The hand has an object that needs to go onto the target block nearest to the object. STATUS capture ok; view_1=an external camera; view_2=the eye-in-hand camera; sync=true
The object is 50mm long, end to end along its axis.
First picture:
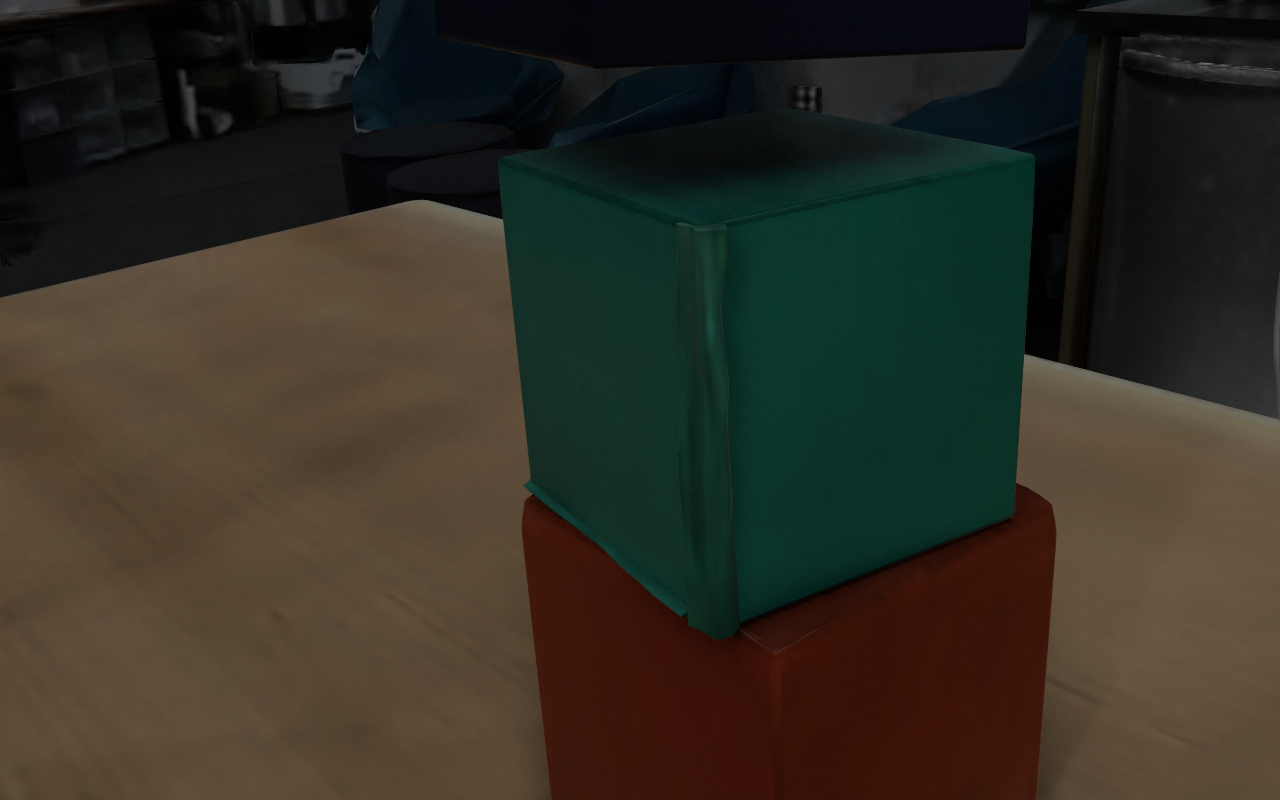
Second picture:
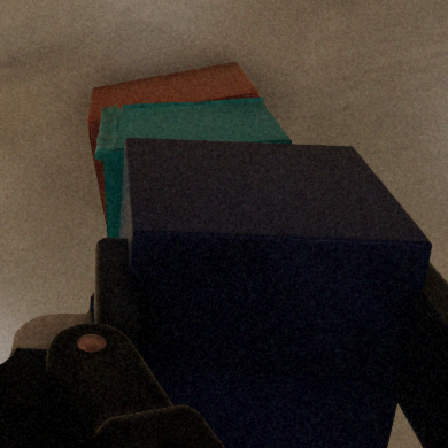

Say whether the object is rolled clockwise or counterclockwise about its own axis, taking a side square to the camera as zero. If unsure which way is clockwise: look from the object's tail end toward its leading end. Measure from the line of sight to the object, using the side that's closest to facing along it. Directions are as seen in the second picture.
Clockwise
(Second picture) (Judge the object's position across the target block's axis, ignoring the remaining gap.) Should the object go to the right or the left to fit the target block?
It should go to the left.
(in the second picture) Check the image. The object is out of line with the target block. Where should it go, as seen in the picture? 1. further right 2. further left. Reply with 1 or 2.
2
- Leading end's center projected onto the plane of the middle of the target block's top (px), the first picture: (711, 149)
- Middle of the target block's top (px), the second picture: (194, 233)
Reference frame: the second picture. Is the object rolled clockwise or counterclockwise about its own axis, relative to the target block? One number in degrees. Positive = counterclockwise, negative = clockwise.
-6
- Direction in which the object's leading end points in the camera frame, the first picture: [0.00, 0.94, 0.34]
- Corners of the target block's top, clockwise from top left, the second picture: (94, 148), (293, 138), (290, 312), (105, 319)
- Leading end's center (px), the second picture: (227, 243)
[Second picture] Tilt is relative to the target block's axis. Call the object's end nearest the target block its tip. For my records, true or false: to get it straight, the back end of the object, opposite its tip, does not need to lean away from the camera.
True
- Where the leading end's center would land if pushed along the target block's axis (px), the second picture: (222, 225)
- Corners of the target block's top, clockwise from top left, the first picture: (491, 156), (788, 105), (1052, 154), (704, 231)
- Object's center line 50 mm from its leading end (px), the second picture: (264, 365)
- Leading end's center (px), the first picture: (707, 44)
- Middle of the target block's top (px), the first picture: (755, 155)
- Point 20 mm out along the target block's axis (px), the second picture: (201, 264)
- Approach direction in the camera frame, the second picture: [0.05, -0.35, 0.94]
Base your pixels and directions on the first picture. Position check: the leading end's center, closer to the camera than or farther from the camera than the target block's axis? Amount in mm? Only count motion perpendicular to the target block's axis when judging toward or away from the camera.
Farther, 4.5 mm
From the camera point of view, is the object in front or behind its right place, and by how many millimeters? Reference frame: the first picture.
Behind, 4.5 mm
